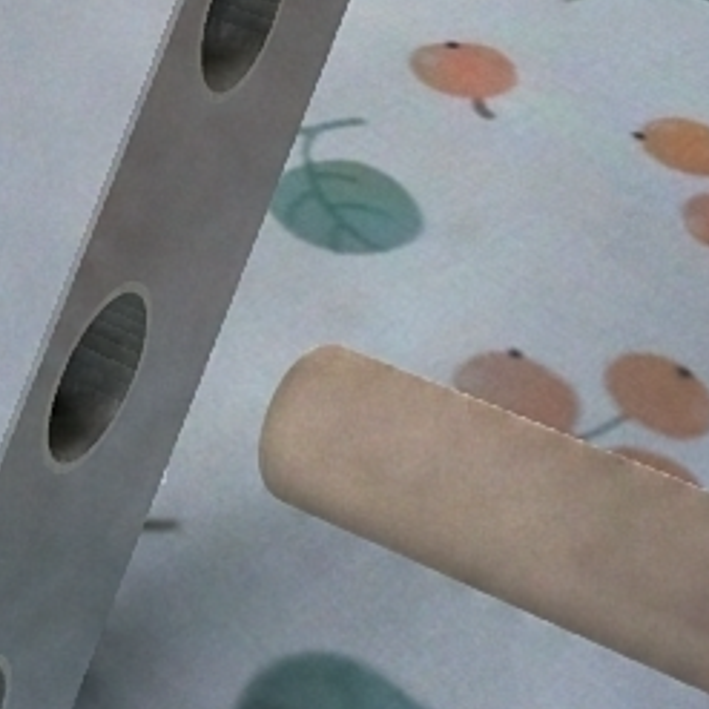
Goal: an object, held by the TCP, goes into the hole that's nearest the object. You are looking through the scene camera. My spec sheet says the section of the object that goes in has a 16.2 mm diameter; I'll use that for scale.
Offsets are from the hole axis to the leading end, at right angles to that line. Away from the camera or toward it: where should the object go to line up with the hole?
Toward it

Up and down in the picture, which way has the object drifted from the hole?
Up

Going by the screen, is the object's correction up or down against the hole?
The correction is down on the screen.

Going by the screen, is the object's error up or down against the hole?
The error is up on the screen.
